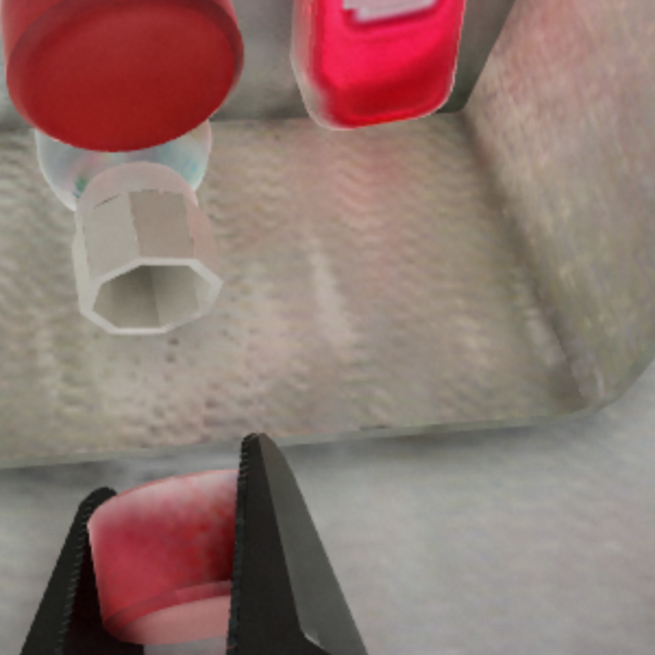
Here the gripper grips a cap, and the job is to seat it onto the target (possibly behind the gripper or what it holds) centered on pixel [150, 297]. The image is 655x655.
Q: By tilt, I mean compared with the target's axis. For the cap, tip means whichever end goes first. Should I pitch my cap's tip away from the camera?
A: Yes.
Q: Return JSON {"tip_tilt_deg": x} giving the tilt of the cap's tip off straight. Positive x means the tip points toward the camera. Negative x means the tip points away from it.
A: {"tip_tilt_deg": 5.8}
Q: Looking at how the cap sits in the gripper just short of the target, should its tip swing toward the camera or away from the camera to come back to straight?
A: Its tip should swing 5.8° away from the camera.
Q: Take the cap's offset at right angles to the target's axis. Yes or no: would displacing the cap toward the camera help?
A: Yes
